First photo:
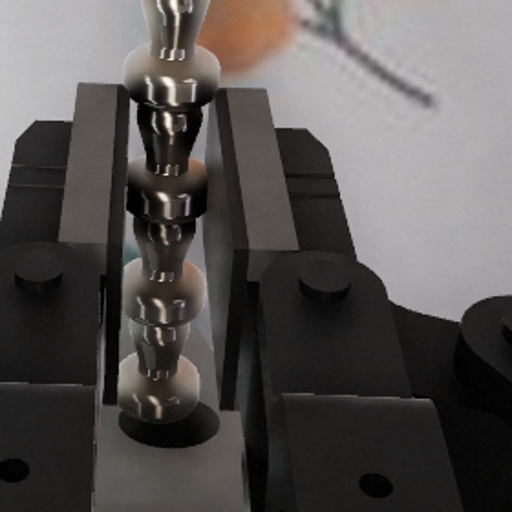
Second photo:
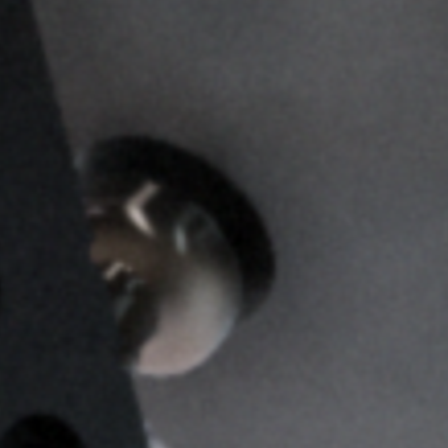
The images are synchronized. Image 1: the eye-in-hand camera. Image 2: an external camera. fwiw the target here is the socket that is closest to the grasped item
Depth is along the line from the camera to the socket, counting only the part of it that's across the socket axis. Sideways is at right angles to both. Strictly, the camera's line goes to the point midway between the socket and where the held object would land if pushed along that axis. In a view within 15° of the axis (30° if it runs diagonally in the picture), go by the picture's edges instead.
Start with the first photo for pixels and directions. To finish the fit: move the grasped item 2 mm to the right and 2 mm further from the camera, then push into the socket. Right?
Not yet. Swing the grasped item's tail end 7° further from the camera, pivoting on its leading end. Then make that move, and guide it straight in.
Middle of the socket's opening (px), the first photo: (169, 421)
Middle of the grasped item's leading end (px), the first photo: (156, 402)
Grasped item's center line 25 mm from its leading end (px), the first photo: (163, 249)
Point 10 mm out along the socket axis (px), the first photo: (170, 358)
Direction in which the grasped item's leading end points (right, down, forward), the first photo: [-0.01, 0.90, 0.44]
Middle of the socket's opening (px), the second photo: (170, 236)
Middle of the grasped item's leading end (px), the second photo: (163, 253)
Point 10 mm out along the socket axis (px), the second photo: (103, 334)
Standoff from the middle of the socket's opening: 4 mm
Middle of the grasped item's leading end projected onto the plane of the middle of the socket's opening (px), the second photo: (188, 217)
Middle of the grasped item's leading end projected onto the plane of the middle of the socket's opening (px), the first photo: (155, 426)
